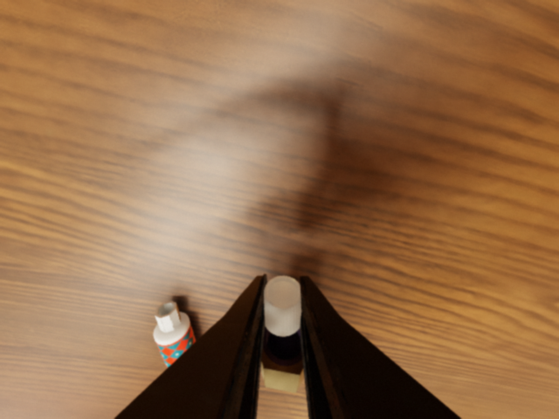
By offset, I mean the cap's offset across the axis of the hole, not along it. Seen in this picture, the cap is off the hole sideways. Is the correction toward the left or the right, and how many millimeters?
Toward the right, 2 mm

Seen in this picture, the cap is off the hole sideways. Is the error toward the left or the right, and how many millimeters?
Toward the left, 2 mm

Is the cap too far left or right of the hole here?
left

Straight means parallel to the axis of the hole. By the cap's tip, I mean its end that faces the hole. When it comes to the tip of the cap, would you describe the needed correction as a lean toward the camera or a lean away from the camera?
Away

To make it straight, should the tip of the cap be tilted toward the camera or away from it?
The tip should be tilted 4.7° away from the camera.

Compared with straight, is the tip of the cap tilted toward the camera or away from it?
The tip is tilted 4.7° toward the camera.

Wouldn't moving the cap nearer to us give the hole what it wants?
Yes

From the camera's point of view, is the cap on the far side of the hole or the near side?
The far side
